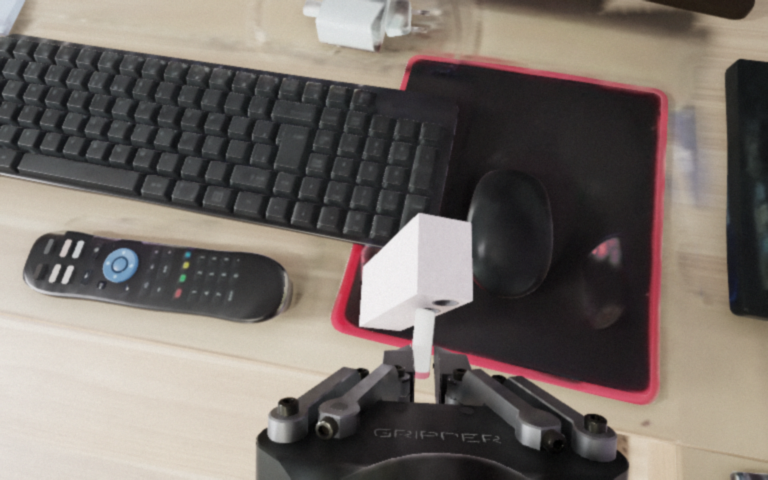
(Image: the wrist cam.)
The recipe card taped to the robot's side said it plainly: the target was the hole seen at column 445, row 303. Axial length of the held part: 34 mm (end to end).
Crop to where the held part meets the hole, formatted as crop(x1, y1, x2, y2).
crop(360, 290, 490, 420)
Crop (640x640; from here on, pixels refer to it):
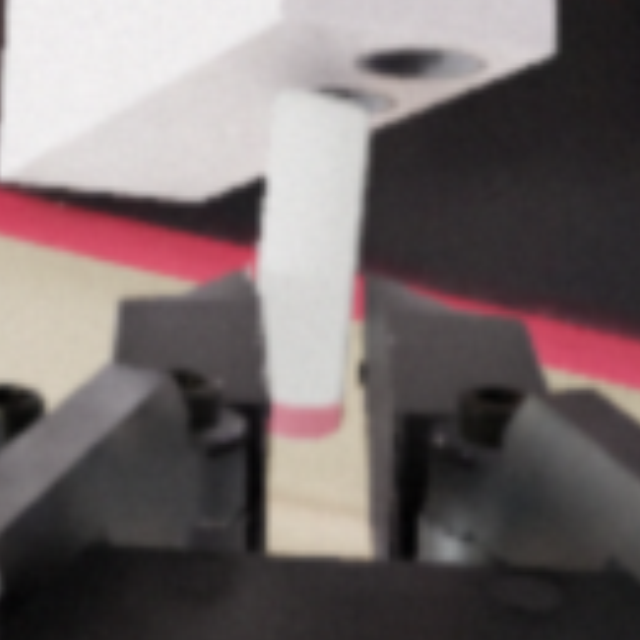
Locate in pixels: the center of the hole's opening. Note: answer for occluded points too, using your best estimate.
(420,64)
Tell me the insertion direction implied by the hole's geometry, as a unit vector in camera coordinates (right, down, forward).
[0.05, -0.93, 0.36]
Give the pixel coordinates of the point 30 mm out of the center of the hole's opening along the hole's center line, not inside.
(420,375)
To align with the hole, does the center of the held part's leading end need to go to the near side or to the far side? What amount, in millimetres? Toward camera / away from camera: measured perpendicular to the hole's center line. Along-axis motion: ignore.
Near side, 6.3 mm
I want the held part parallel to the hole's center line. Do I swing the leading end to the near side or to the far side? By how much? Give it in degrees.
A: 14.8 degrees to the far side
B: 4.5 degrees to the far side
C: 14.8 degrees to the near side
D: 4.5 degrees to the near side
A
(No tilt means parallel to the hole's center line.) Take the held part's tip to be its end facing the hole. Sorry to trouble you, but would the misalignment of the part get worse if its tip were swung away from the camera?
No
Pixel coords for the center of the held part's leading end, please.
(324,94)
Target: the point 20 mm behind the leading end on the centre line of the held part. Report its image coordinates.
(303,292)
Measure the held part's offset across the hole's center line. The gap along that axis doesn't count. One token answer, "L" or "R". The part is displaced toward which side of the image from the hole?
L
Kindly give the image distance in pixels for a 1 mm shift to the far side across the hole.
2.3
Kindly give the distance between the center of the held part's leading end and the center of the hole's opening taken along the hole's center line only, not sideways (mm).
1.9 mm
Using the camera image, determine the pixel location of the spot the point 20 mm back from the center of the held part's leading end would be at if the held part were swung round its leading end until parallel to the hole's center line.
(321,293)
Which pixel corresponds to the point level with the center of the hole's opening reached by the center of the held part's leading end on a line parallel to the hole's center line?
(324,76)
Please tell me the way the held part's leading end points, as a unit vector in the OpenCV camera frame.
[0.11, -0.99, 0.10]
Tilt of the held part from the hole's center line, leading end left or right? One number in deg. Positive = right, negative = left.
5.3
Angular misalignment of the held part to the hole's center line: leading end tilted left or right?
Right
